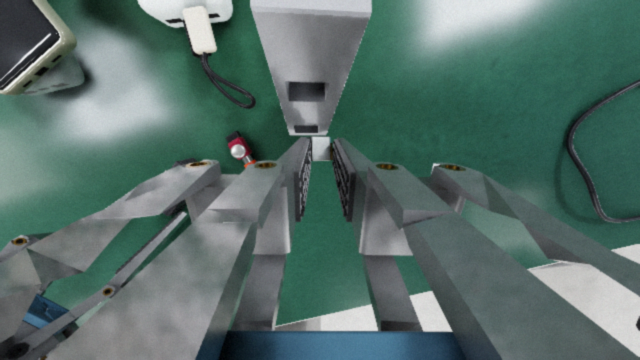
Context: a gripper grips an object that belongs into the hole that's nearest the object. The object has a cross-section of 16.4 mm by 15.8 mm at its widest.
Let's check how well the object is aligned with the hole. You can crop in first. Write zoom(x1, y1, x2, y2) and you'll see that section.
zoom(270, 90, 370, 190)
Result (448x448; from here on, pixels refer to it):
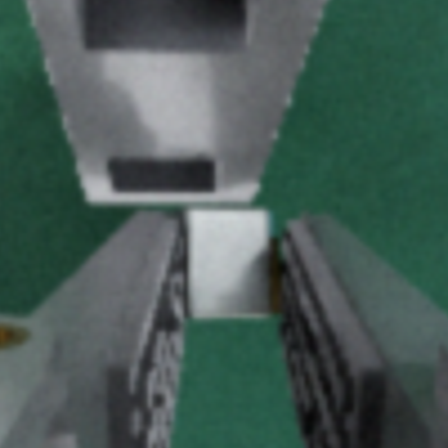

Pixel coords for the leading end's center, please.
(214, 211)

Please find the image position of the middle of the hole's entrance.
(165, 176)

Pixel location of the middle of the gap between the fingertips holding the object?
(232, 284)

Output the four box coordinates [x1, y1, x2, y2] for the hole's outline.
[105, 158, 224, 193]

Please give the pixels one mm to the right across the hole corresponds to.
5.9

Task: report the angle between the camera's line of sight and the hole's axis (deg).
72°

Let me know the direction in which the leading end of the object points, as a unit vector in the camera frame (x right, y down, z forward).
[-0.03, -0.99, -0.13]

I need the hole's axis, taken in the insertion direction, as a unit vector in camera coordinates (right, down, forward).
[-0.02, -1.00, 0.05]

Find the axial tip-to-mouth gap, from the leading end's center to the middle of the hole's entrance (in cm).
0.74 cm

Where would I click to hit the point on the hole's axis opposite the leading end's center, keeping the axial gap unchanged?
(165, 220)

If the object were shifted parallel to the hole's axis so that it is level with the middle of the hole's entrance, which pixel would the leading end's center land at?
(213, 167)

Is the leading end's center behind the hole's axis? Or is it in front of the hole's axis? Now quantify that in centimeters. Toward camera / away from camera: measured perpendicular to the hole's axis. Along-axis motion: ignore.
Can't tell exactly from this view: somewhere between 0.80 cm in front and 0.30 cm behind. A closer look or another angle would help.

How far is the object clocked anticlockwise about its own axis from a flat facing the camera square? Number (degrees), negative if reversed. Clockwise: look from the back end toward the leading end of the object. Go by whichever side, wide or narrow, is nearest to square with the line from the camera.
-24

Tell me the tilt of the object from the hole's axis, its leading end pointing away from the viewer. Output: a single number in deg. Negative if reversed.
-10

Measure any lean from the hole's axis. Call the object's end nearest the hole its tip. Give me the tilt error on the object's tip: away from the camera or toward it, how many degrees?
Toward the camera, 10°

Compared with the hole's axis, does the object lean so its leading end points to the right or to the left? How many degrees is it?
Left, 1°

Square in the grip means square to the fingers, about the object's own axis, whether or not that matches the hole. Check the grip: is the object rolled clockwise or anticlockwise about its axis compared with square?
Clockwise

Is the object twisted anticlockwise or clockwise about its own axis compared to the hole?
Clockwise
